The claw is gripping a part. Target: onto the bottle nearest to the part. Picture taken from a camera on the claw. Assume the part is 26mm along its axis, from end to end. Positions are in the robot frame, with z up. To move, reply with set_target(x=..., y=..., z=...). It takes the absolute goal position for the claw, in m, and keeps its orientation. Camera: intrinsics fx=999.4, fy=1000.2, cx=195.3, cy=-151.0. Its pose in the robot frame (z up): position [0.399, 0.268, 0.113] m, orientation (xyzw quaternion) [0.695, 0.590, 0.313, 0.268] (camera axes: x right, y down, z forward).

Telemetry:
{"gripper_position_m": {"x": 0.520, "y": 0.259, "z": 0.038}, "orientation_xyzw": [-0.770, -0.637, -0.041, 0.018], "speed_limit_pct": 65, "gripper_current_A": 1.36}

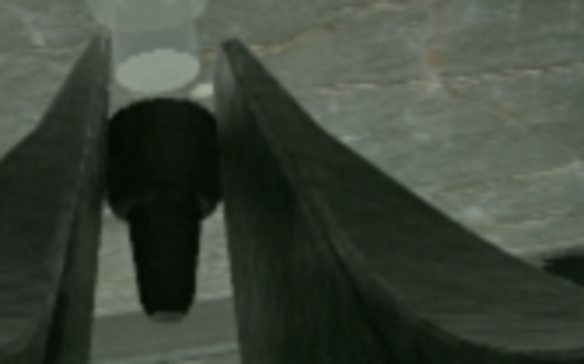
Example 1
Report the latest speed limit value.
65%
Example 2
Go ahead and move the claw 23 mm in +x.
set_target(x=0.543, y=0.259, z=0.038)
